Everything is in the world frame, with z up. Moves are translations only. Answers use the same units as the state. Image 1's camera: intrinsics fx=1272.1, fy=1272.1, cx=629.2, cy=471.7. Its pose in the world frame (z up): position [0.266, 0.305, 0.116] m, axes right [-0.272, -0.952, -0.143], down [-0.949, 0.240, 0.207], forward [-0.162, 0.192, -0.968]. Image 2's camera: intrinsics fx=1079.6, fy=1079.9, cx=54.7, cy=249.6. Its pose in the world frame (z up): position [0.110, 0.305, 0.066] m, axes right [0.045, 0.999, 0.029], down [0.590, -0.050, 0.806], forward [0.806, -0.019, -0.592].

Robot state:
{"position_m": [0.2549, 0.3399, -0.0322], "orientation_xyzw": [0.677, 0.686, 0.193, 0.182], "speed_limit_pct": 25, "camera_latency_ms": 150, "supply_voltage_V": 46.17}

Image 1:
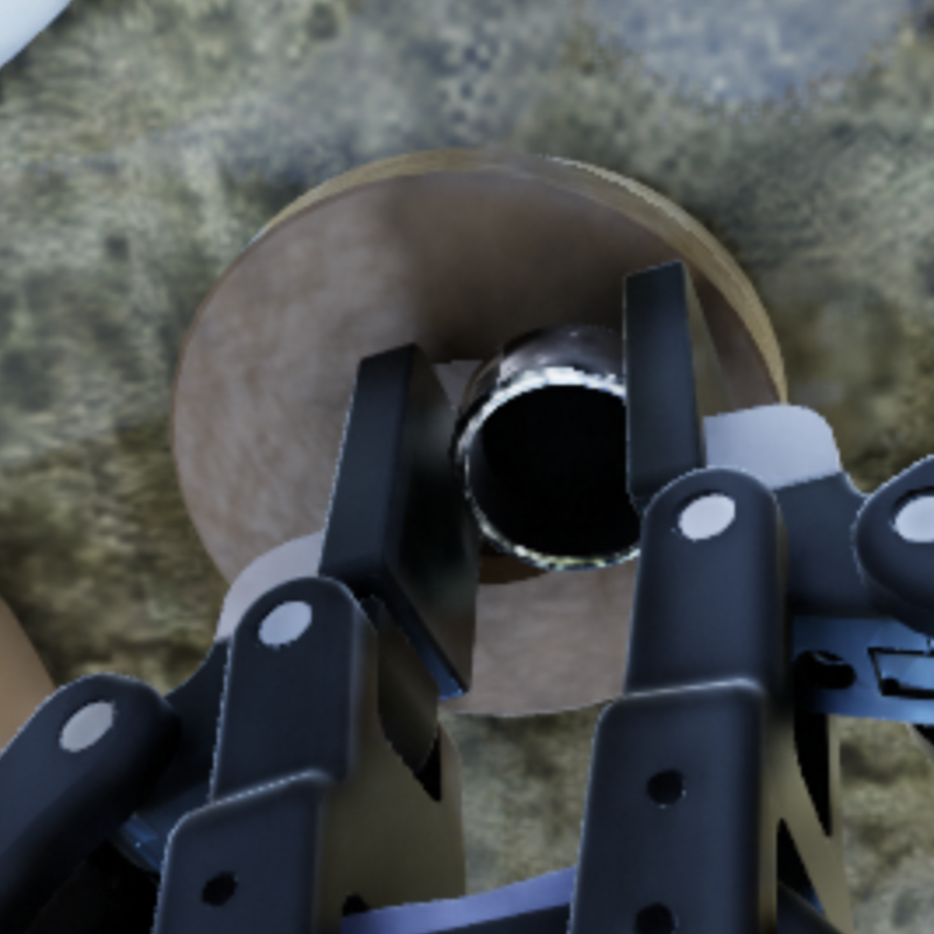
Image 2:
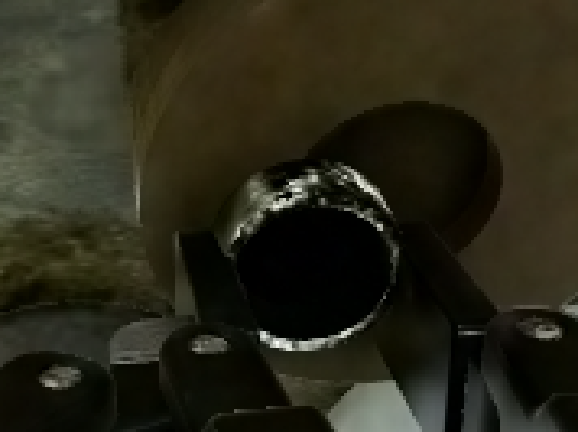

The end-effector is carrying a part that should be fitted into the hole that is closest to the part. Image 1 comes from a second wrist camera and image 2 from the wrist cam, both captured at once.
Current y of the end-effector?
0.3399 m
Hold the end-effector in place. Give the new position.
[0.2549, 0.3399, -0.0322]
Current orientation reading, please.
[0.677, 0.686, 0.193, 0.182]
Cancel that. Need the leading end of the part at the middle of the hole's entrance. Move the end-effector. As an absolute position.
[0.2510, 0.3550, -0.0364]
